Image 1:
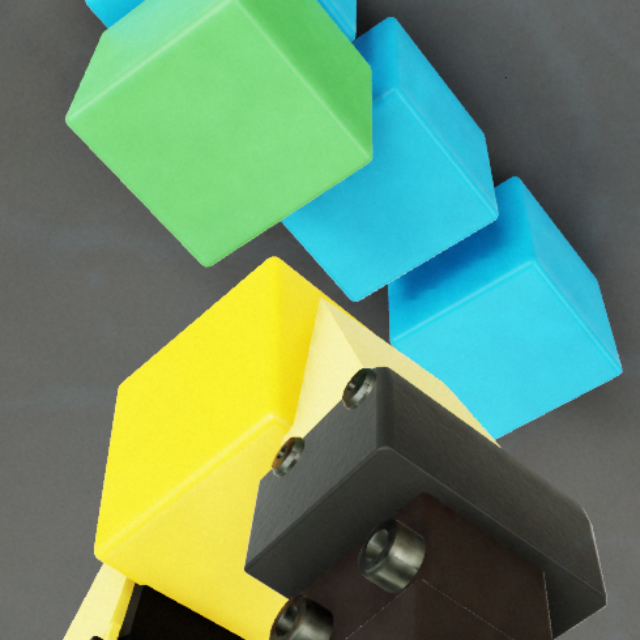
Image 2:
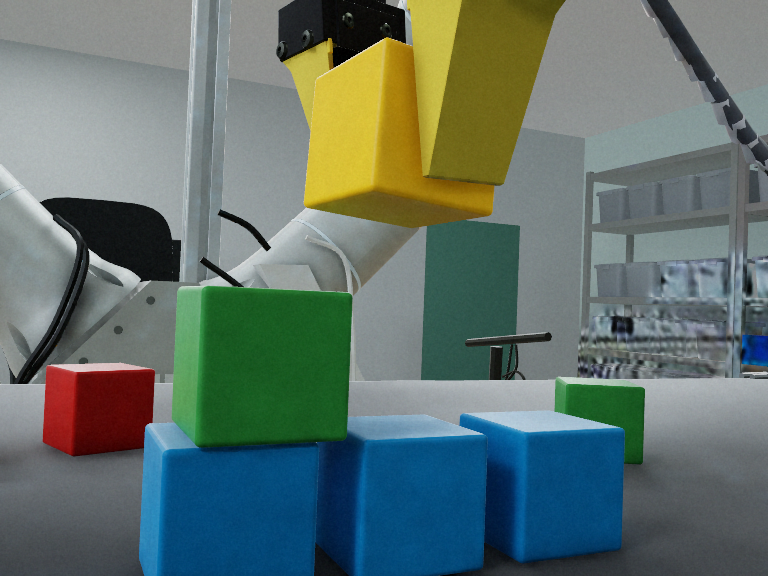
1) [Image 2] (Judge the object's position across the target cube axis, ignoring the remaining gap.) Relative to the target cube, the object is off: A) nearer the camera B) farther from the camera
A

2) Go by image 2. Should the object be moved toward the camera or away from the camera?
away from the camera

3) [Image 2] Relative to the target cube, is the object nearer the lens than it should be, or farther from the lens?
Nearer

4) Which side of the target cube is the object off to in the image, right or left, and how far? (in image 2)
Left, 2.8 mm

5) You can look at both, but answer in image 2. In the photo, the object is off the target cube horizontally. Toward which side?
The left side

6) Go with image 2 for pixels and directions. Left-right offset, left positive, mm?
2.8 mm

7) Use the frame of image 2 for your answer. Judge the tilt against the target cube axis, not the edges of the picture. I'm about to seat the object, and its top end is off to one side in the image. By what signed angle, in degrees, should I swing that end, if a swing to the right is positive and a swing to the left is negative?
-3°

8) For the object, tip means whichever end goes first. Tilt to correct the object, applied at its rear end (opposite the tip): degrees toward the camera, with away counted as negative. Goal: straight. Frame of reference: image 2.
3°

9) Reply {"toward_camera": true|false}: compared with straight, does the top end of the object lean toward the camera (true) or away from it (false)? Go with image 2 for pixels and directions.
{"toward_camera": false}

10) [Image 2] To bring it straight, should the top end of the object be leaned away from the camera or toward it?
Lean it 3 degrees toward the camera.
